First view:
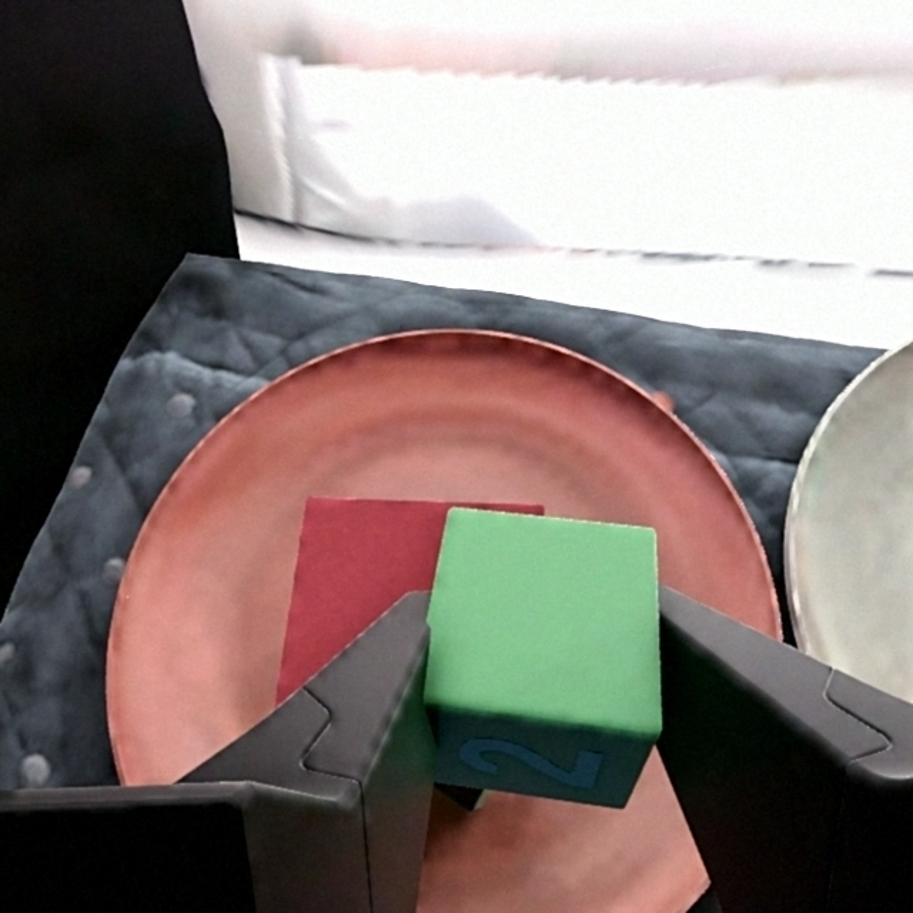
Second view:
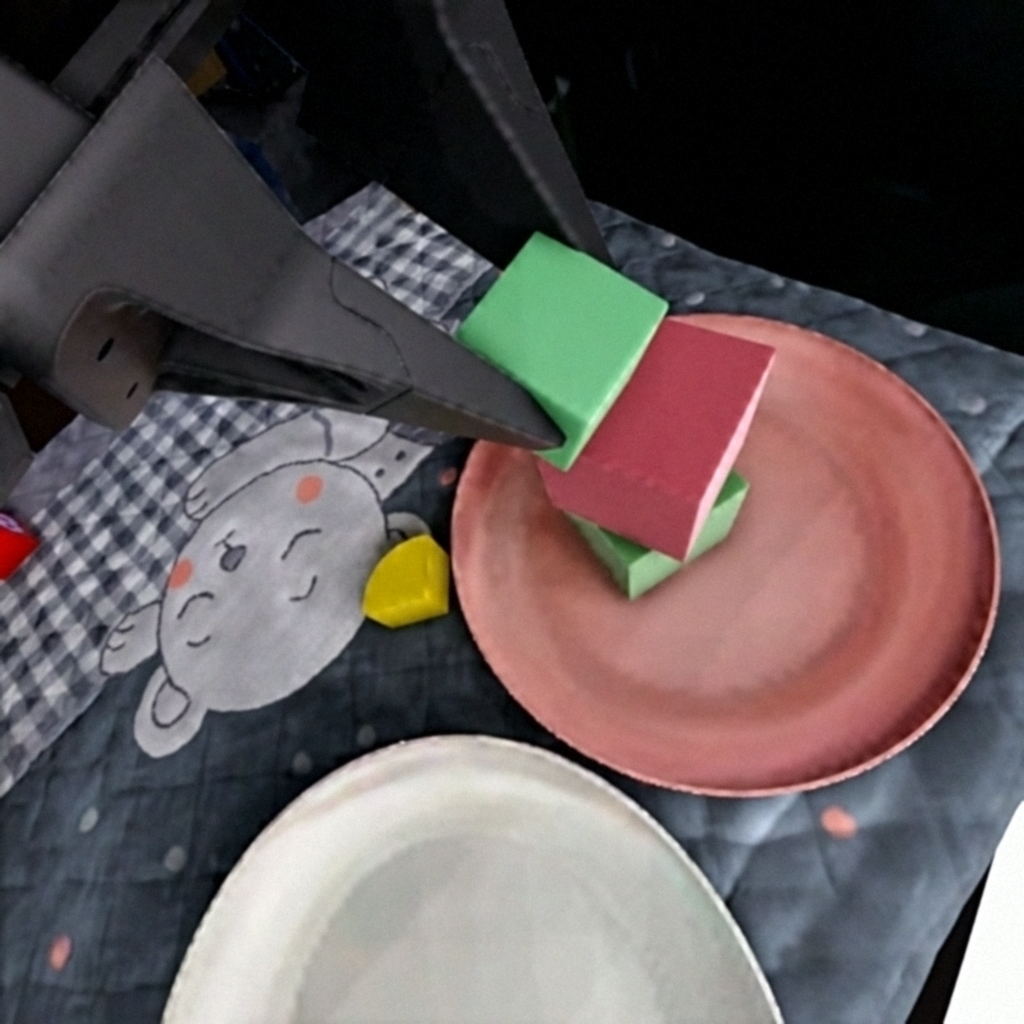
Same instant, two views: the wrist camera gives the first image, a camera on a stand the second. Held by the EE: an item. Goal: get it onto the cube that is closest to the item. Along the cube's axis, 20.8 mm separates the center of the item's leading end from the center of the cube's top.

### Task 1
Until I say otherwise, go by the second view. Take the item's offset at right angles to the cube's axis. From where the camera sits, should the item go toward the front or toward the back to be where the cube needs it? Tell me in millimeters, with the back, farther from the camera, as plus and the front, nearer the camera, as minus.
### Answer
+12 mm

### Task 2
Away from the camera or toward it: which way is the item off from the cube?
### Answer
toward

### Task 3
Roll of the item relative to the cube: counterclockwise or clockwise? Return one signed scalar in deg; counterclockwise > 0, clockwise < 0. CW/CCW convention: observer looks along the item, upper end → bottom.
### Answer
-4

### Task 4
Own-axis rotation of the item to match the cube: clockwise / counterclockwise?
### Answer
counterclockwise

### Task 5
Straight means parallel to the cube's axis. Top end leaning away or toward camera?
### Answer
toward

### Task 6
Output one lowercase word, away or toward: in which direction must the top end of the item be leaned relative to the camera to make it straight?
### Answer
away

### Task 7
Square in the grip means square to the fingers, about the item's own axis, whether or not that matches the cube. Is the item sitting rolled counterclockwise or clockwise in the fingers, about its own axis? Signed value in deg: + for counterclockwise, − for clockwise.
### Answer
-10

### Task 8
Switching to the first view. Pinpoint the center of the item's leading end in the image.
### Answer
[532, 700]

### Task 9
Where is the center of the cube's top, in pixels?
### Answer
[412, 620]

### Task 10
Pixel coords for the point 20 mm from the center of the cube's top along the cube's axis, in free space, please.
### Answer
[395, 596]

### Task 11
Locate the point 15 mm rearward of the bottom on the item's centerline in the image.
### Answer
[537, 655]

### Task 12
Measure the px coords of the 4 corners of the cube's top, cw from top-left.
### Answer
[304, 494], [545, 502], [540, 770], [264, 751]

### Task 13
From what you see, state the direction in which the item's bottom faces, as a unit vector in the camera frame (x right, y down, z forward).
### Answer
[0.03, 0.66, 0.75]

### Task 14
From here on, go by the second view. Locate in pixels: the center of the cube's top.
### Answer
[648, 389]

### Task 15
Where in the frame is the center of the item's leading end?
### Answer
[546, 391]

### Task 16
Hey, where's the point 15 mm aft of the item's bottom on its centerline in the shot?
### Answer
[553, 358]

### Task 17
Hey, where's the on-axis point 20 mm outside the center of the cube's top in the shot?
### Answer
[650, 338]

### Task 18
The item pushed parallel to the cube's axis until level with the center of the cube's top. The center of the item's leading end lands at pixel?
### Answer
[558, 438]

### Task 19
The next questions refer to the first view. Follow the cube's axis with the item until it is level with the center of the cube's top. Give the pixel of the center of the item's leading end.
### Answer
[531, 712]
